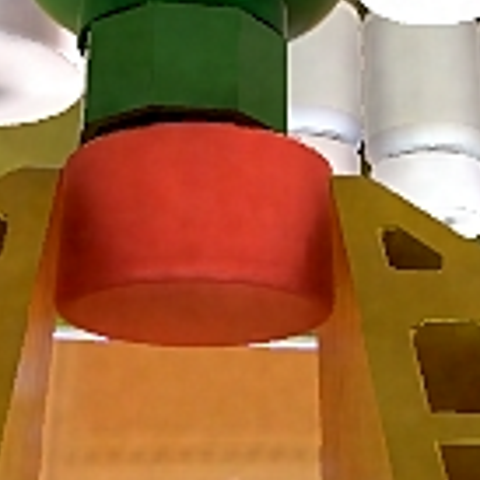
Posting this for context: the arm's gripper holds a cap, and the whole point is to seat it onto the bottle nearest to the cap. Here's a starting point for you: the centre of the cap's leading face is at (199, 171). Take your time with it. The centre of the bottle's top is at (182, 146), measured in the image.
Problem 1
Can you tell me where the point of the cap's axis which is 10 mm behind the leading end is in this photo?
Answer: (196, 269)

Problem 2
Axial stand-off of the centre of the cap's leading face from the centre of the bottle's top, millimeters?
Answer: 2.6 mm

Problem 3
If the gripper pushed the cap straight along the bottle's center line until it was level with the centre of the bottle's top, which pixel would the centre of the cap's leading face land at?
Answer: (199, 146)

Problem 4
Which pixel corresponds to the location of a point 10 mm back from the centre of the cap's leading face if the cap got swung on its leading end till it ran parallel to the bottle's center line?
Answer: (196, 269)

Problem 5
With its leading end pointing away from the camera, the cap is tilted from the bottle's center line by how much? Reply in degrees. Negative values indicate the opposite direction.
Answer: 0

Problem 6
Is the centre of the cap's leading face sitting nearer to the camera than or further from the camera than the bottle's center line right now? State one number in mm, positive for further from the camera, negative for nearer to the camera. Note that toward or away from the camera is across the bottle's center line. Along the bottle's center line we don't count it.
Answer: 0.1

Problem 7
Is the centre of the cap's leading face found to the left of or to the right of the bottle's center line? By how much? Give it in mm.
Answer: right, 1.8 mm

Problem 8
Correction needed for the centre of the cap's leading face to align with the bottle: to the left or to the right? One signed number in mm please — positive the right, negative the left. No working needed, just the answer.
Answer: -1.8
